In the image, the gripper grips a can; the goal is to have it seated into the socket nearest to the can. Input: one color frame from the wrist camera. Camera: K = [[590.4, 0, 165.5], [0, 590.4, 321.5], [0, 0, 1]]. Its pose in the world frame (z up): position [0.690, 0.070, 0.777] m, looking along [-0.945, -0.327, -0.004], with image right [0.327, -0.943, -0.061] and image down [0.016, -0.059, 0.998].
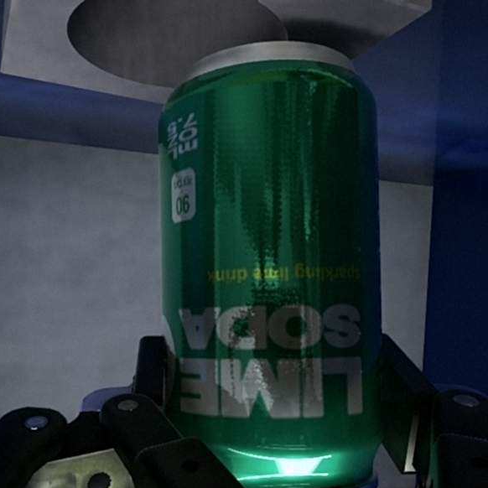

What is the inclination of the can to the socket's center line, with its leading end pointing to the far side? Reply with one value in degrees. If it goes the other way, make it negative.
0
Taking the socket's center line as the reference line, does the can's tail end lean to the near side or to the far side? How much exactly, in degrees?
0°
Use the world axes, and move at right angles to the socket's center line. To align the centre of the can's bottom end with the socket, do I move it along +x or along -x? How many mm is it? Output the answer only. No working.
9.3 mm -x
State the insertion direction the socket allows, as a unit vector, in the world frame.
[0.00, 0.00, -1.00]
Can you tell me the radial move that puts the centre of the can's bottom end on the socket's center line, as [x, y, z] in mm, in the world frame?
[-9.3, 22.0, 0.0]
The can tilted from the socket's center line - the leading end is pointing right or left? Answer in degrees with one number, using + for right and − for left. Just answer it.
-5
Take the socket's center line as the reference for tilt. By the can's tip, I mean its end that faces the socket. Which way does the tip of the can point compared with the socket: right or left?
Left
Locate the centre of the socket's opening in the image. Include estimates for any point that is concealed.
[177, 44]
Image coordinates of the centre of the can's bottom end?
[263, 82]
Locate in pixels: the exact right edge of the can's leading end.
[352, 78]
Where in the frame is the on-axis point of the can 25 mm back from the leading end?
[265, 174]
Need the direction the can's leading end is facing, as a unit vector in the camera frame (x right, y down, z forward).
[-0.02, -1.00, 0.01]
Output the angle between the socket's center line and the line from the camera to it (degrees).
65
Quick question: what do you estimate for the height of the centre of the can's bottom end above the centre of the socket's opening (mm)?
9.6
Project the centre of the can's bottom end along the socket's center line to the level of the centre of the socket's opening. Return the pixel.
[265, 46]
